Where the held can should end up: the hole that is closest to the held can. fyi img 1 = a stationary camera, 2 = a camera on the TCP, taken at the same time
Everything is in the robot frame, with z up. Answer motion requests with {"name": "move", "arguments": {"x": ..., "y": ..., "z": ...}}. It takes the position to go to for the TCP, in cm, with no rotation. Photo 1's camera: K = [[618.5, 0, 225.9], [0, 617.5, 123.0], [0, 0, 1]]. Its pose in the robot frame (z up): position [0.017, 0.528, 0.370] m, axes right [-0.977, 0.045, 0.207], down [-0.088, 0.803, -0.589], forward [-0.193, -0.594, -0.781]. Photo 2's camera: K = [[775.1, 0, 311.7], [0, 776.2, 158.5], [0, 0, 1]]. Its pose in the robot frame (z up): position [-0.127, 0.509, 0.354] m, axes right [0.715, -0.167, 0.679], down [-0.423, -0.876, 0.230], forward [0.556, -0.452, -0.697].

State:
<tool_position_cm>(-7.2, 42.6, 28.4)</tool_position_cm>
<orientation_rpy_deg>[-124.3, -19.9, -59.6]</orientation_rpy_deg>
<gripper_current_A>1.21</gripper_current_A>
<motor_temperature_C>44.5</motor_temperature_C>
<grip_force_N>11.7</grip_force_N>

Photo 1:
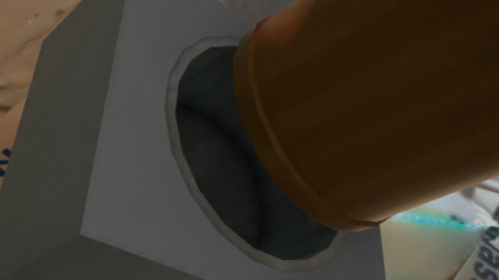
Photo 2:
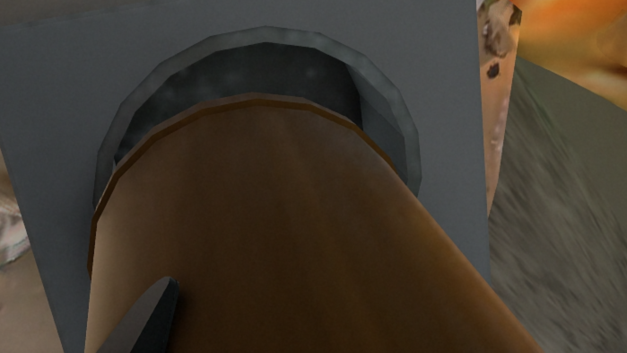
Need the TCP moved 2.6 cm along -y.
{"name": "move", "arguments": {"x": -7.2, "y": 40.0, "z": 28.4}}

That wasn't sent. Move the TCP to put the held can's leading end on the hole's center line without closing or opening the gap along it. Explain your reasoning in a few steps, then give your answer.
Now at (-7.2, 42.6, 28.4)
Move by (0.6, 0.5, 0.3)
x: -7.2 + 0.6 = -6.6
y: 42.6 + 0.5 = 43.1
z: 28.4 + 0.3 = 28.7
Final answer: {"name": "move", "arguments": {"x": -6.6, "y": 43.1, "z": 28.7}}

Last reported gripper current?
1.21 A
